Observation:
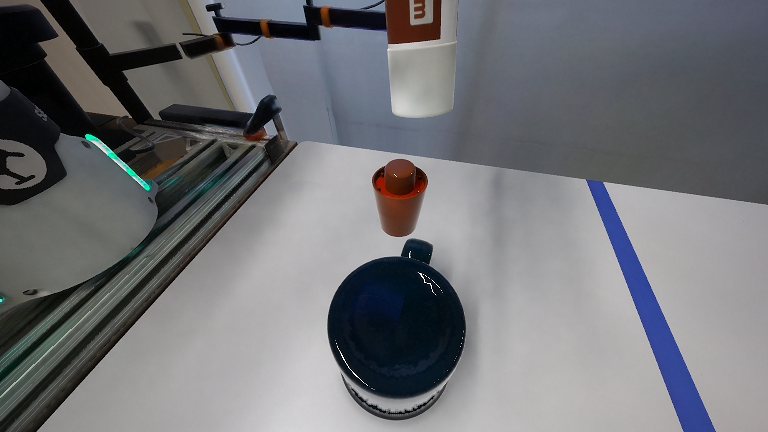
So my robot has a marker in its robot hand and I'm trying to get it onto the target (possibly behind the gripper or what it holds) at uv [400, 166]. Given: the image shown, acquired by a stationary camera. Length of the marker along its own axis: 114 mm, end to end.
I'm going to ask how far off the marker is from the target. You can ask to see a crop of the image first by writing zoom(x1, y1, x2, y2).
zoom(230, 30, 480, 280)
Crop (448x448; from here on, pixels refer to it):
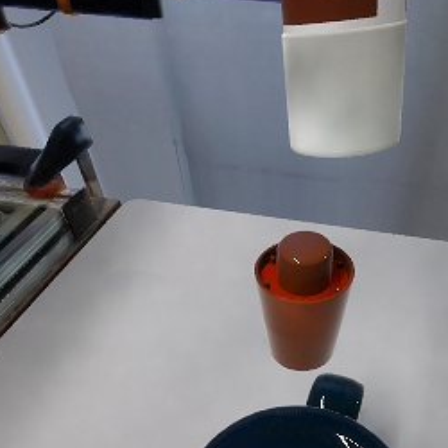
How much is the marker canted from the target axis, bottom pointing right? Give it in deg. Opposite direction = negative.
6
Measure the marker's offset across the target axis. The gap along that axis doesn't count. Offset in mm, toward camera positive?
-7 mm
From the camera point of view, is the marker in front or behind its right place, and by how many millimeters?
Behind, 7 mm
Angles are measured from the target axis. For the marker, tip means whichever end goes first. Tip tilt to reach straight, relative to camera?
11° away from the camera.
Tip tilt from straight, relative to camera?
11° toward the camera.
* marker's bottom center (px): [344, 142]
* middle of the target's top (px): [305, 244]
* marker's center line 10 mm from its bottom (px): [343, 73]
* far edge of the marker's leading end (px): [344, 129]
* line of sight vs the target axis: 53 degrees
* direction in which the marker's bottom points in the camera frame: [0.10, 0.80, 0.59]
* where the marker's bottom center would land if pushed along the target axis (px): [336, 222]
